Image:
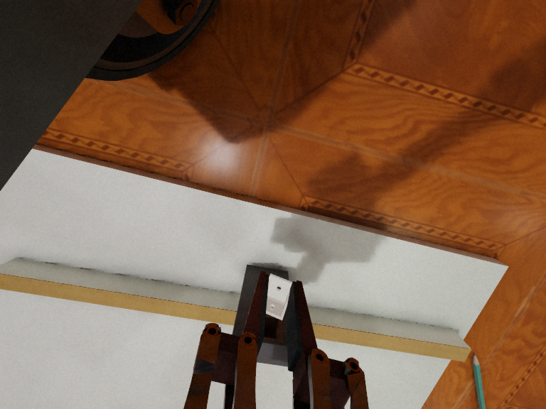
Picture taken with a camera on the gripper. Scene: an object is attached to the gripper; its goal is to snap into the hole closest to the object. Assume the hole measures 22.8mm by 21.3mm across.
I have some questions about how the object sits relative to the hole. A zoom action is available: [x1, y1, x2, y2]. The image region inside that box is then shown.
[230, 260, 330, 360]
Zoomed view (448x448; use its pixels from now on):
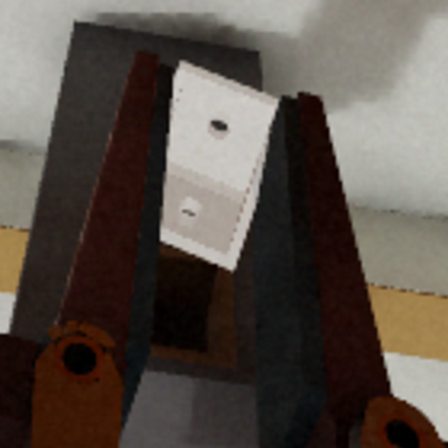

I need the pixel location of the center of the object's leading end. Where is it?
[189, 210]

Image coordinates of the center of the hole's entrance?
[160, 297]

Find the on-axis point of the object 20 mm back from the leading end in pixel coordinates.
[220, 120]

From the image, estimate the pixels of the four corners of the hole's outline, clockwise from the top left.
[105, 246], [219, 264], [221, 354], [94, 335]

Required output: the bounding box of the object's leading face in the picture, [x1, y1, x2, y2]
[119, 155, 254, 271]

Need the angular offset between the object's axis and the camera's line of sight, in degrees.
50°

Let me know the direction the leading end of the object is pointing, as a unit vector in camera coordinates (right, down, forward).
[-0.27, 0.92, 0.29]

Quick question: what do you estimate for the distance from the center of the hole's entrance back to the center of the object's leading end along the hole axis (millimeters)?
20.9 mm

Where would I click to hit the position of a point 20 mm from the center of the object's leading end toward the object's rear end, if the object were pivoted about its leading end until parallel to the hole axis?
[210, 117]

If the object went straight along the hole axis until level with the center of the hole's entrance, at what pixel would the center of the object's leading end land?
[168, 301]

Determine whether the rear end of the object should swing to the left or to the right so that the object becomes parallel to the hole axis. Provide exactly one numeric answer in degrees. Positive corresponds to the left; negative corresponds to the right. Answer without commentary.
+5

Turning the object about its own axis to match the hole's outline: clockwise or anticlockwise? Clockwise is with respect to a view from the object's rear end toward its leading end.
Anticlockwise

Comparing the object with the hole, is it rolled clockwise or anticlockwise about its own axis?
Clockwise

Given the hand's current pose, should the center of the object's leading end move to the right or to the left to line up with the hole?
Left

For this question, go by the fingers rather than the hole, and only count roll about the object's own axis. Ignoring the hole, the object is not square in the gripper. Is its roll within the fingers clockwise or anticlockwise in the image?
Clockwise

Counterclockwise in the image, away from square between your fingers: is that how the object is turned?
No
